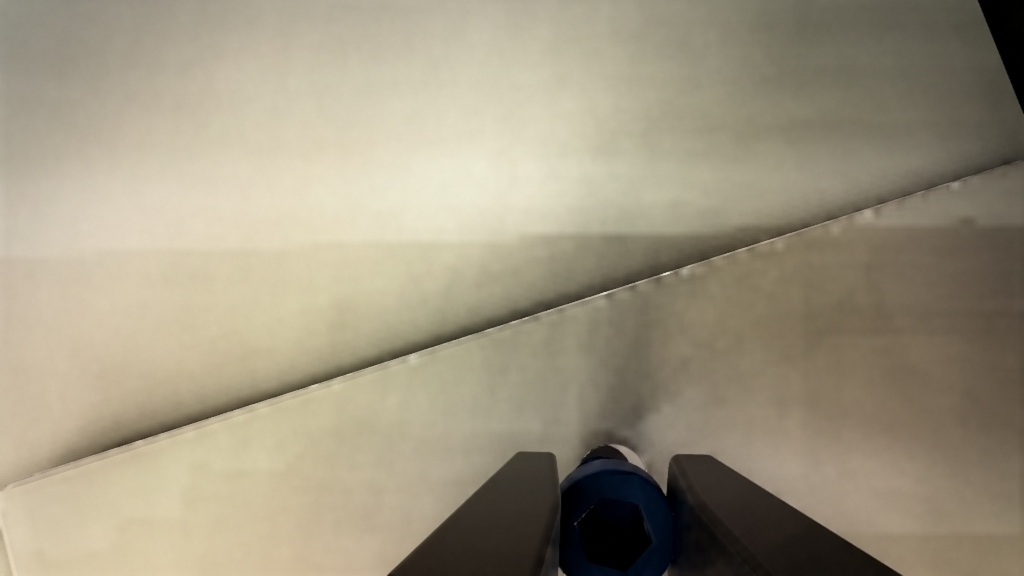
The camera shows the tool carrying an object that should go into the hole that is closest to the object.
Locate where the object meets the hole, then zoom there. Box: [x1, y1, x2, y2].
[520, 410, 680, 570]
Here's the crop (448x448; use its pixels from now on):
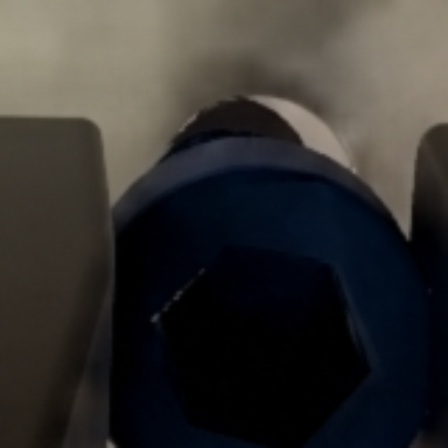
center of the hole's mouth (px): (257, 197)
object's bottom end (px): (226, 218)
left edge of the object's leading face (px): (135, 218)
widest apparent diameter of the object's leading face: 184 px
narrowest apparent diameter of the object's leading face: 179 px
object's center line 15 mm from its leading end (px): (242, 278)
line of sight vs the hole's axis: 7°
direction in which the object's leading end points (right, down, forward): [0.04, 0.03, 1.00]
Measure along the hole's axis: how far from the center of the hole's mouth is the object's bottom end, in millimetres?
Can't tell exactly from nearly end-on: about 0 to 10 mm. A side view would settle it.
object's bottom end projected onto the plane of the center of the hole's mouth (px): (222, 217)
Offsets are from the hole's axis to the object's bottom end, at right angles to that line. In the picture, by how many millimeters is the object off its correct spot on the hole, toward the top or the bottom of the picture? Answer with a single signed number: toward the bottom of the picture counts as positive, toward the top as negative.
+0.9 mm
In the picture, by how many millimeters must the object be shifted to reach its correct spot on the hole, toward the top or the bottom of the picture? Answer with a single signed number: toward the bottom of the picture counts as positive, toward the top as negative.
-0.9 mm
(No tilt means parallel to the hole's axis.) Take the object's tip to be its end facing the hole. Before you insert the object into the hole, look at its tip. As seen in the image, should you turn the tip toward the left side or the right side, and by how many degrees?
The left side, 3 degrees
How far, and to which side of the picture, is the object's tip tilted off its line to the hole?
3° to the right
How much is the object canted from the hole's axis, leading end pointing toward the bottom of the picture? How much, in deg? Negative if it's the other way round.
-6
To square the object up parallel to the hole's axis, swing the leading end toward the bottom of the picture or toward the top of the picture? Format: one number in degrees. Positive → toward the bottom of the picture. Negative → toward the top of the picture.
+6
